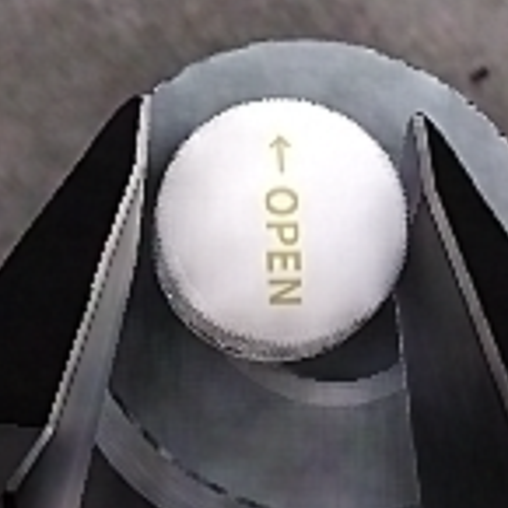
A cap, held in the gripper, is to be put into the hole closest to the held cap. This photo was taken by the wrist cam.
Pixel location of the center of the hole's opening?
(327, 263)

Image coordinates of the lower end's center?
(271, 244)

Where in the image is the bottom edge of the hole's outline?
(329, 382)

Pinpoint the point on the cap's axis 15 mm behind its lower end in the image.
(285, 219)

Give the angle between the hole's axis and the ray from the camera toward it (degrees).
23°

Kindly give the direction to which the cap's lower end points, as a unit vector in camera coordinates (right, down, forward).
[-0.10, 0.22, 0.97]

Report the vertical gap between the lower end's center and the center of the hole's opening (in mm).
5.8 mm

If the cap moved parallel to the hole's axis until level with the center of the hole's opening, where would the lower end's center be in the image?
(262, 258)

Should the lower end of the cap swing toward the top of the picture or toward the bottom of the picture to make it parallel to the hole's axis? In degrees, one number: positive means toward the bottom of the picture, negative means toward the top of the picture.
8

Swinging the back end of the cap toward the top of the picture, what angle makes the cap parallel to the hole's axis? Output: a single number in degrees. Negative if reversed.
8

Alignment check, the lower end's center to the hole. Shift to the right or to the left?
Right
